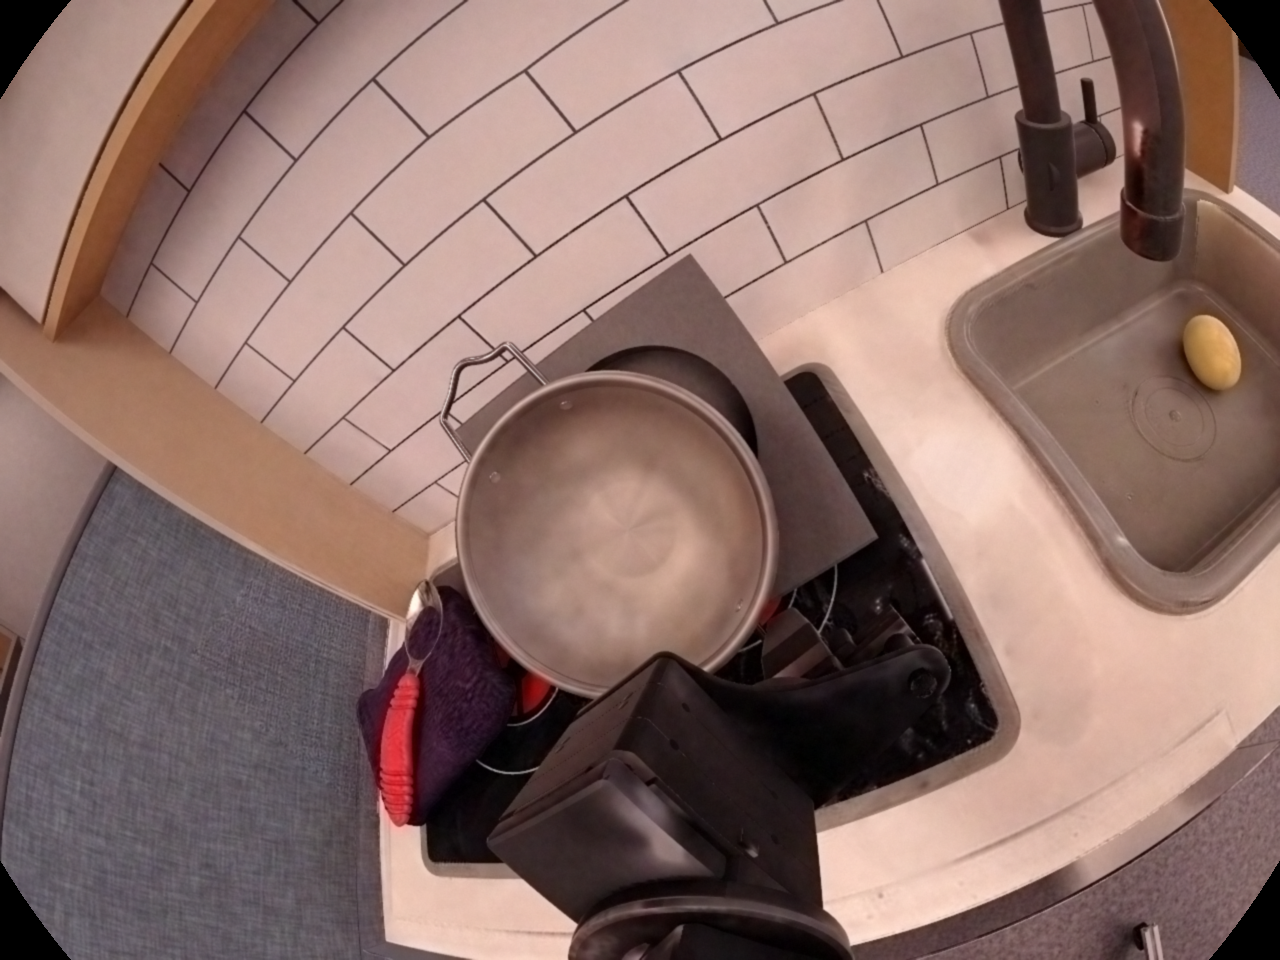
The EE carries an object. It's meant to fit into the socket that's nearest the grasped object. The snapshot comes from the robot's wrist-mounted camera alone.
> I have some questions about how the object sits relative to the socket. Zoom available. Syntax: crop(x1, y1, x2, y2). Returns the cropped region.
crop(350, 150, 990, 790)
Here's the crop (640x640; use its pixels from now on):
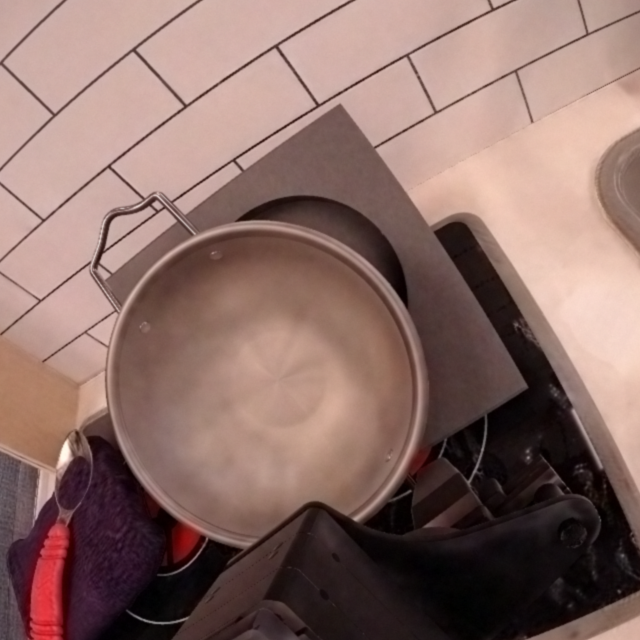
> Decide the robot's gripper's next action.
Shift the object 5 mm to the right and 26 mm toward the top of the picture. Then slide it straight in.
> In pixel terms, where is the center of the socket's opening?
(298, 302)
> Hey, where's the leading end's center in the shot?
(278, 379)
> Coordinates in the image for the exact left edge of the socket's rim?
(199, 302)
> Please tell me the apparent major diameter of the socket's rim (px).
213
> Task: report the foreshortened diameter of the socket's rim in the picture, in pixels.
207
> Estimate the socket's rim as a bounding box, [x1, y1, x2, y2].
[199, 196, 407, 409]
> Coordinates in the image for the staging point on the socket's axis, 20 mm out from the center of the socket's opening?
(284, 302)
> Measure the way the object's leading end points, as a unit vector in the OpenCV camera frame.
[0.22, -0.05, 0.97]
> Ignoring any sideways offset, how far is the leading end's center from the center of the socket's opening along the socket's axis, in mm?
Hard to tell when looking along the axis: about 0 to 15 mm. A side view would help.
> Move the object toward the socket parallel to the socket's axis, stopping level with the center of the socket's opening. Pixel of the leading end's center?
(285, 375)
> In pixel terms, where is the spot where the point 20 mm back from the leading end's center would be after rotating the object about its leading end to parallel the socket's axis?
(260, 389)
